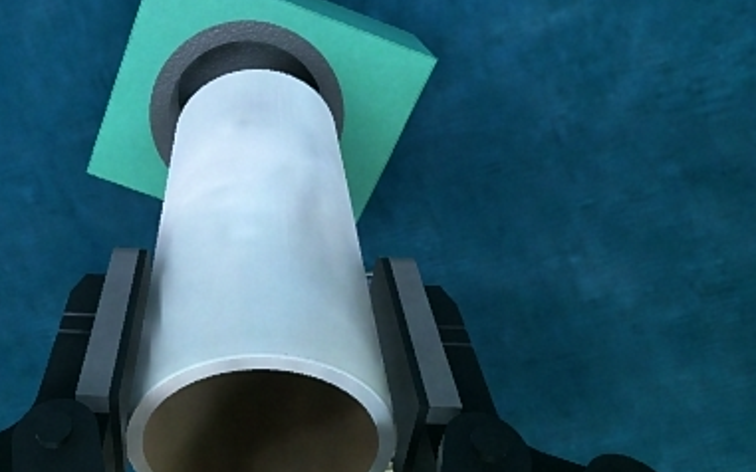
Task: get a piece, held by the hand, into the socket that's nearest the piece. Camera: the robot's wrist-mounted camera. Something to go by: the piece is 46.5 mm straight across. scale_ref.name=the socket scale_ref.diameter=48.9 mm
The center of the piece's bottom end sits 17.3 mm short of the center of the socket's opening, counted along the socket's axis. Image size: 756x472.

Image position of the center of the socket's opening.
[246, 118]

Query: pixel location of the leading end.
[255, 142]

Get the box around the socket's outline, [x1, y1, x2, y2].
[168, 41, 324, 189]

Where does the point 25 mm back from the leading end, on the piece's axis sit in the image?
[256, 194]

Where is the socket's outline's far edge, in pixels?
[241, 190]

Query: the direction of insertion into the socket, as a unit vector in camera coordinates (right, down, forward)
[0.05, -0.34, 0.94]

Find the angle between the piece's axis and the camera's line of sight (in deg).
32

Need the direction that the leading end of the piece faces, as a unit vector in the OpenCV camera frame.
[0.02, -0.53, 0.85]

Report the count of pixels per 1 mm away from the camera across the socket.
3.1

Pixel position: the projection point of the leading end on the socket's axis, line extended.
[244, 137]

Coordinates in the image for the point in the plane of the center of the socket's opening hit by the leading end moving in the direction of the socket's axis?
[256, 122]

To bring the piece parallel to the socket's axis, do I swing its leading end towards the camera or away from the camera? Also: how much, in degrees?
12° away

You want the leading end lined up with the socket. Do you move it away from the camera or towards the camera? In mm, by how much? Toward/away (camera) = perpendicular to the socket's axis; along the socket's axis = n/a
1.2 mm towards

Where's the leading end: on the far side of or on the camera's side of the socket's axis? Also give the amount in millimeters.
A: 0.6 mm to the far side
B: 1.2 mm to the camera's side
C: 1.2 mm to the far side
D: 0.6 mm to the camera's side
C

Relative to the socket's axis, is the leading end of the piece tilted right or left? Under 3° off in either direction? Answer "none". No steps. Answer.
none

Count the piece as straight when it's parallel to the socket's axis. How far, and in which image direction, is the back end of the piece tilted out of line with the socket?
2° to the right

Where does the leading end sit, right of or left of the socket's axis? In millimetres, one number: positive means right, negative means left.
+3.3

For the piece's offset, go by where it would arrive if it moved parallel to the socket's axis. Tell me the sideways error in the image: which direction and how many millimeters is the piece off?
Right, 3.3 mm
